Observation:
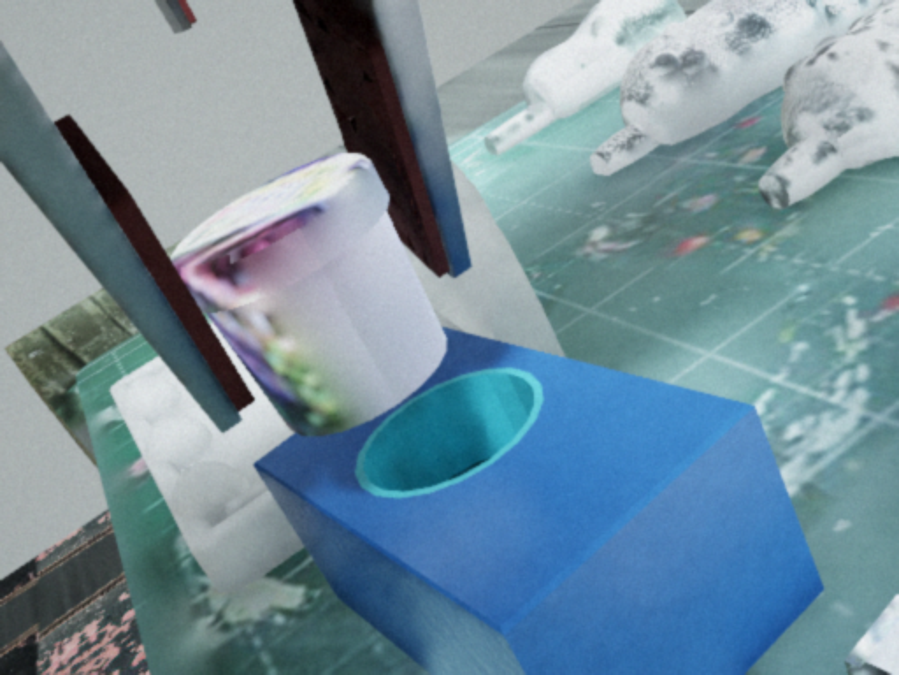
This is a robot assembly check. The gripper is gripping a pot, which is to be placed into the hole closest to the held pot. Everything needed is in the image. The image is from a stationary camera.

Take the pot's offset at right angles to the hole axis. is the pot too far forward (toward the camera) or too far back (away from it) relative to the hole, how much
too far forward, 6.4 mm
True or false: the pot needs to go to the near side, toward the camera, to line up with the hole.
False
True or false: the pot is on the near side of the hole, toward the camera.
True
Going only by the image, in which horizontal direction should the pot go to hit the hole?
Rightward
